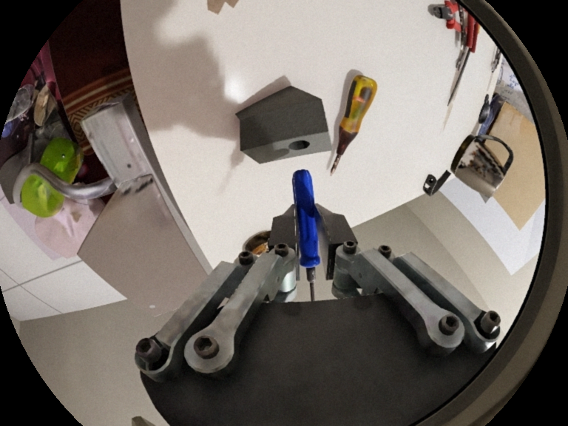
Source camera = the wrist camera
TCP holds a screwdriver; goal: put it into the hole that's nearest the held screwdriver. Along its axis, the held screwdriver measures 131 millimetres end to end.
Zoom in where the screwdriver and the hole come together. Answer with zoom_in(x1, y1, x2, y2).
zoom_in(210, 110, 360, 260)
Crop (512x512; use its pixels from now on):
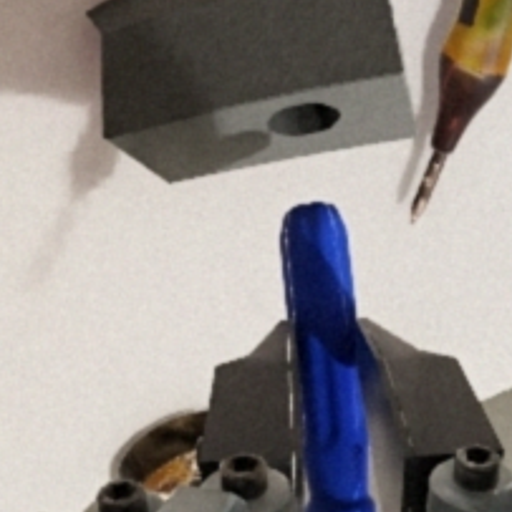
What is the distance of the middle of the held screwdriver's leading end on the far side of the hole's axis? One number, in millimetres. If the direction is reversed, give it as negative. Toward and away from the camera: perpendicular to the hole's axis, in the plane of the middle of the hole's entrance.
0.3
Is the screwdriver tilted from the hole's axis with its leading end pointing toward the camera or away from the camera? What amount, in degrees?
toward, 4 deg
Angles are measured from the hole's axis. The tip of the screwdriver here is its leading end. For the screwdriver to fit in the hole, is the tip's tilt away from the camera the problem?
No
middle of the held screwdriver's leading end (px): (310, 206)
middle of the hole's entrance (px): (303, 120)
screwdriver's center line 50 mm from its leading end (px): (335, 448)
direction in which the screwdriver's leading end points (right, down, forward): [-0.10, -0.99, 0.05]
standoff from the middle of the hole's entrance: 19.6 mm
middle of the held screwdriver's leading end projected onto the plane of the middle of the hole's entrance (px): (300, 121)
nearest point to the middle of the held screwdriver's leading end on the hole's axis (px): (313, 205)
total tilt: 4 deg
